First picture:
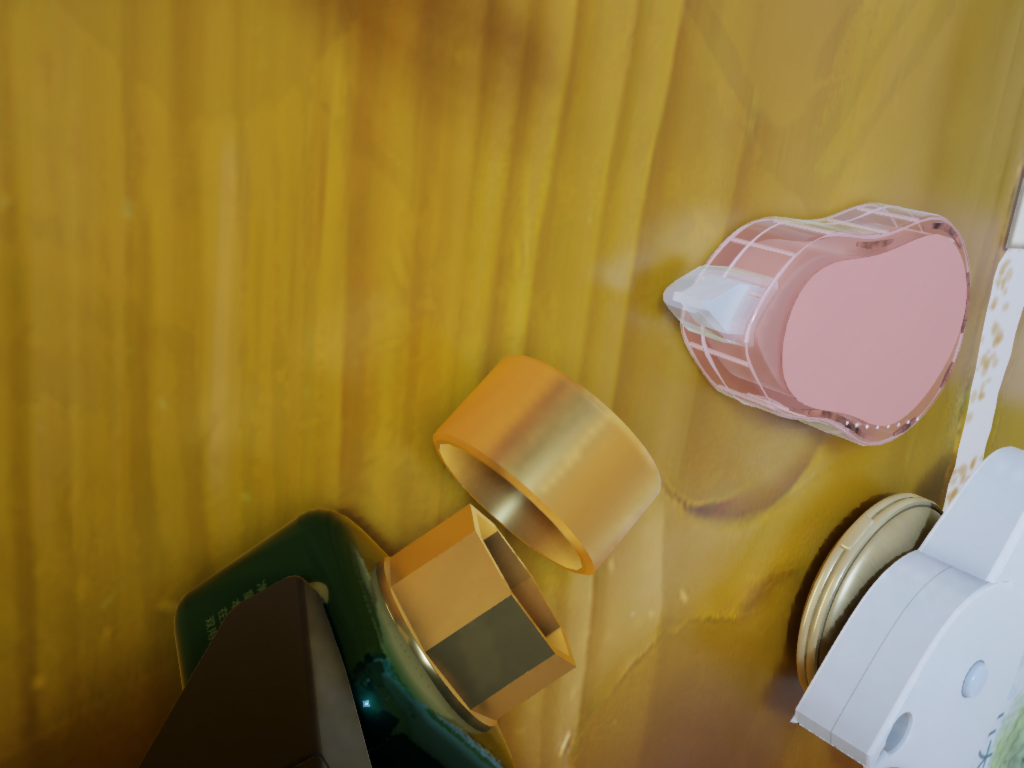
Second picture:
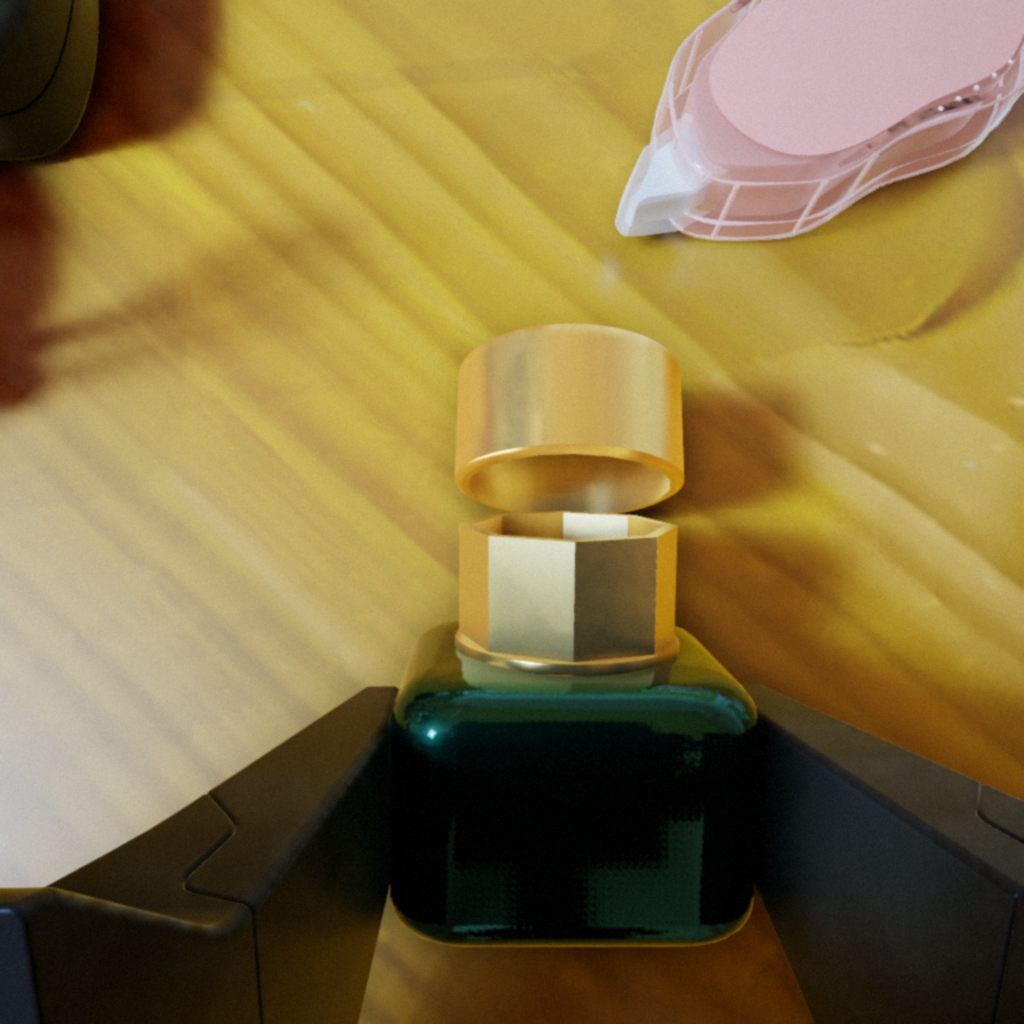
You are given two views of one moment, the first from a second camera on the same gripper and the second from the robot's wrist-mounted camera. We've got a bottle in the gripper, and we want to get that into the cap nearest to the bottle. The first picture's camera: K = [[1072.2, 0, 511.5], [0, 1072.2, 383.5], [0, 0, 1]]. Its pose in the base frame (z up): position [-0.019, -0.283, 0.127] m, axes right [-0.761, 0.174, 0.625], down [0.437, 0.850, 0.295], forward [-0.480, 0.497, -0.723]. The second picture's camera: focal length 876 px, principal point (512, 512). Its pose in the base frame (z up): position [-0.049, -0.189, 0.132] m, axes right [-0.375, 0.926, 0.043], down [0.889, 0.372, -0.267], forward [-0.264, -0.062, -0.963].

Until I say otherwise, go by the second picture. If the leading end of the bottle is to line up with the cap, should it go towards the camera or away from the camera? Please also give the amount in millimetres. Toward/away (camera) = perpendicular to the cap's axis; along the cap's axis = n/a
Away, 13 mm
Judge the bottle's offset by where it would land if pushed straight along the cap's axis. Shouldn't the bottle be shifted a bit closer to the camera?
No
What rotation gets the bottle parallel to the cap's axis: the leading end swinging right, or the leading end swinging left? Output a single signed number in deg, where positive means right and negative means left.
-1
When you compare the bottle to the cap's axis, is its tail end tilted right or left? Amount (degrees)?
Left, 1°
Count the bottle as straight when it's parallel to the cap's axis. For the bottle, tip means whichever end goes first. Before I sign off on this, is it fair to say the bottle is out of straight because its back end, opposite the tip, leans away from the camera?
Yes
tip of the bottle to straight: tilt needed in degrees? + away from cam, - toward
+22°
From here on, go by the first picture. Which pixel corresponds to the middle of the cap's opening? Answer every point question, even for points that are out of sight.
(509, 507)
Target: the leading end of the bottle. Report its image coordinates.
(524, 582)
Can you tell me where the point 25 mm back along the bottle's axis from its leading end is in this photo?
(370, 688)
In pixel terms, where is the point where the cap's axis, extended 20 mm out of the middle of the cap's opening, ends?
(416, 614)
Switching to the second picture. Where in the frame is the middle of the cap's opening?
(568, 488)
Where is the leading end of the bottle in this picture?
(568, 521)
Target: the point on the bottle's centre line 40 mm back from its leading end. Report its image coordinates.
(561, 847)
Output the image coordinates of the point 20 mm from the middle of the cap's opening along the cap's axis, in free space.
(567, 637)
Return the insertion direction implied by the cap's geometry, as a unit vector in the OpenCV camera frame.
[0.02, -0.96, 0.28]
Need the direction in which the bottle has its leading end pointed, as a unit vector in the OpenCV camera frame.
[0.02, -0.99, -0.10]
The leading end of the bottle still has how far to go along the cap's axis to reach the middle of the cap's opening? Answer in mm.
8 mm
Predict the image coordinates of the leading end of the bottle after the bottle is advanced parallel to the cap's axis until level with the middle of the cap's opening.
(568, 456)
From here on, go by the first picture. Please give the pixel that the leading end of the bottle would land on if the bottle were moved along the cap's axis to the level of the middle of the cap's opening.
(563, 536)
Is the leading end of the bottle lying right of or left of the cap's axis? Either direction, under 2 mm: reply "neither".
Right
